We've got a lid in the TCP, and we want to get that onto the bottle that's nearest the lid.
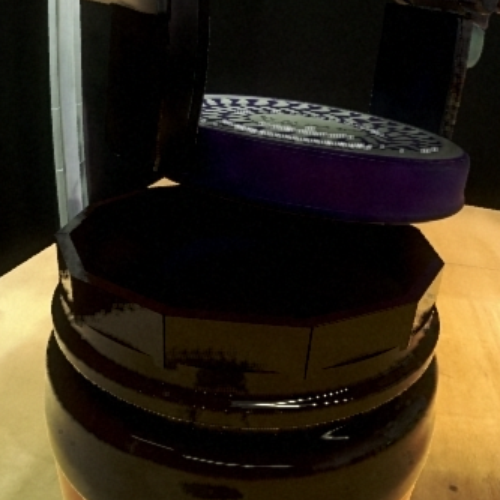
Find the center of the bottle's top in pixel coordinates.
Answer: (250, 229)
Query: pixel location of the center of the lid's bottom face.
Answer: (301, 164)
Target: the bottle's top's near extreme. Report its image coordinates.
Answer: (228, 325)
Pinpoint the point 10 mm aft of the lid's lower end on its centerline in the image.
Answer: (309, 116)
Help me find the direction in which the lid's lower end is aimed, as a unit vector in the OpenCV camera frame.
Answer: [-0.10, 0.90, 0.43]
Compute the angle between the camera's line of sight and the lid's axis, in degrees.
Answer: 77.3
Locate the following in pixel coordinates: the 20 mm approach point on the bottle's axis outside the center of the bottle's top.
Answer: (257, 100)
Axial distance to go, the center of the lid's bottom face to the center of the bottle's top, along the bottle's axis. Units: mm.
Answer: 5.1 mm
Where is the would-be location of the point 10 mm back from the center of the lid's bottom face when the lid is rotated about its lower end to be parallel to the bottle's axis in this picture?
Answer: (305, 116)
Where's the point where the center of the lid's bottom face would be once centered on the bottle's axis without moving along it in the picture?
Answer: (252, 197)
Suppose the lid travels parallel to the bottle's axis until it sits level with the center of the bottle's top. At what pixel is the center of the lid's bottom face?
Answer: (300, 188)
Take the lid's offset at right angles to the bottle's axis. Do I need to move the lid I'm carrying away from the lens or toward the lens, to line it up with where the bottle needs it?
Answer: I need to move it toward the lens.
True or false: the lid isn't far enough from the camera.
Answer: False
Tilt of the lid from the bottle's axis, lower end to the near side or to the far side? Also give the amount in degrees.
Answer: 1.1° to the far side
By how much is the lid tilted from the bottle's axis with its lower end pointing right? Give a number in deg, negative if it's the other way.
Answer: -4.3
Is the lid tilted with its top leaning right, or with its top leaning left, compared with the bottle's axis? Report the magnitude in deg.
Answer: 4.3° right
